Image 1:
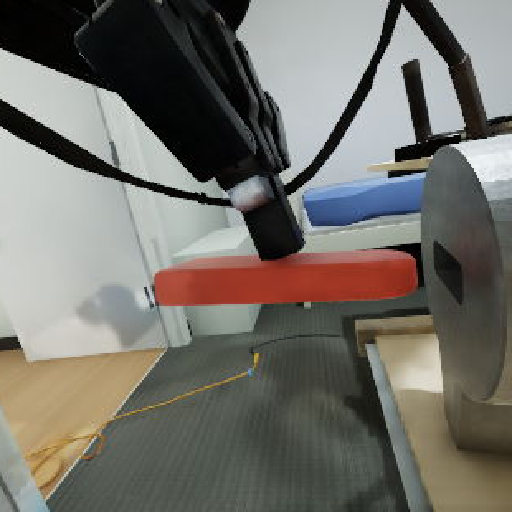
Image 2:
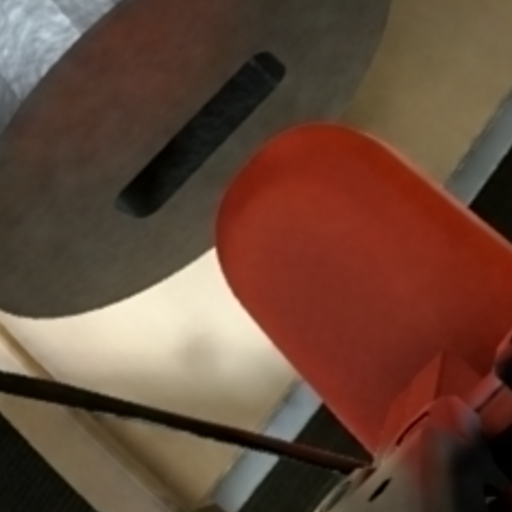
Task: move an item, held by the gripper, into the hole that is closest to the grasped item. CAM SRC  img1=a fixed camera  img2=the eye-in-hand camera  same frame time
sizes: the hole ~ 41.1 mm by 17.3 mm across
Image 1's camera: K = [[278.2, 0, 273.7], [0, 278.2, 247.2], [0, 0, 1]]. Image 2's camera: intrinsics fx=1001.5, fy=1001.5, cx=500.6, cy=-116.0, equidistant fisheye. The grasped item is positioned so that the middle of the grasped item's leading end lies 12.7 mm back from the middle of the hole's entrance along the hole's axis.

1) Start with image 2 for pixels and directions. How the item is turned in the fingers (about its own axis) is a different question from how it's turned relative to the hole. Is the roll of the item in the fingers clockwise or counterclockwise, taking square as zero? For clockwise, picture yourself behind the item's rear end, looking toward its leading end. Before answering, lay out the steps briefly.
Across its leading end, its midline runs from [224, 205] to [292, 126]
Square in the fingers, that would run from [223, 204] to [293, 127]
So it's rolled about 2° counterclockwise
Answer: counterclockwise
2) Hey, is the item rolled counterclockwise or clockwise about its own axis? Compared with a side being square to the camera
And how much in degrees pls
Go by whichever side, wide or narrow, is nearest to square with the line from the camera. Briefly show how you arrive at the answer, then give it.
Across its leading end, its midline runs from [224, 205] to [292, 126]
Square to the camera, that would run from [219, 202] to [296, 130]
So it's rolled about 14° counterclockwise
Answer: counterclockwise, 14°
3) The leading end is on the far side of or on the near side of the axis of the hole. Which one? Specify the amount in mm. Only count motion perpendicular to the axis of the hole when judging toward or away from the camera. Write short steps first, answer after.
Image 2: leading end at [258, 166], hole at [201, 137]
Image 1: leading end at [415, 270], hole at [446, 268]
Let g be the gap along the axis, d the offset away from image 2's camera, and s the offset to the right in image 2
s ≈ 3.9 mm
In image 2 it looks 10.6 mm out along the axis: 0.91 g + 0.42 d = 10.6
In image 1 it looks 0.0 mm across the axis (down is positive): 0.89 d + 0.46 s = 0.0
Solving: g = 12.6 mm, d = -2.0 mm
Answer: near side, 2.0 mm
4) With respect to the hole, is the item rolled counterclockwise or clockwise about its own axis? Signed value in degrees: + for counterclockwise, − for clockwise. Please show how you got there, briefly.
Across its leading end, its midline runs from [224, 205] to [292, 126]
Matched to the hole, that would run from [221, 204] to [295, 128]
So it's rolled about 8° counterclockwise
Answer: 8
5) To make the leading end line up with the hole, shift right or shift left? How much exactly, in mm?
left, 3.9 mm
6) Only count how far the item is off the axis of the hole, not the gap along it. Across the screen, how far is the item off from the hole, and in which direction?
3.9 mm to the right
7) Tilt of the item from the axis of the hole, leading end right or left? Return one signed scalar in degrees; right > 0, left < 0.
0
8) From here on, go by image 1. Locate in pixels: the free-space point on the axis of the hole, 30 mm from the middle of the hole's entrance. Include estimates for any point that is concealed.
[372, 272]
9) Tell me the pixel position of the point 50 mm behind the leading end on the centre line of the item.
[301, 274]
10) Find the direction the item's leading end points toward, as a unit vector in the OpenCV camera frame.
[0.95, -0.07, -0.30]
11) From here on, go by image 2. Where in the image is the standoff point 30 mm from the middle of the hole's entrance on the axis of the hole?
[311, 251]
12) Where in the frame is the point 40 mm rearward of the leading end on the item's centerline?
[417, 324]
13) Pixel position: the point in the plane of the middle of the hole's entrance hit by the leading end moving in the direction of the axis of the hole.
[213, 119]
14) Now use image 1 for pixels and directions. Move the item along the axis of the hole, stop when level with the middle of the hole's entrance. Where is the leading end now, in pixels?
[449, 268]
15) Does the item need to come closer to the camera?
No.
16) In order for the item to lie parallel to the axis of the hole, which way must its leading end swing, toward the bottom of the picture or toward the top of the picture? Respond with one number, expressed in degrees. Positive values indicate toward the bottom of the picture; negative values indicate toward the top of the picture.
-1
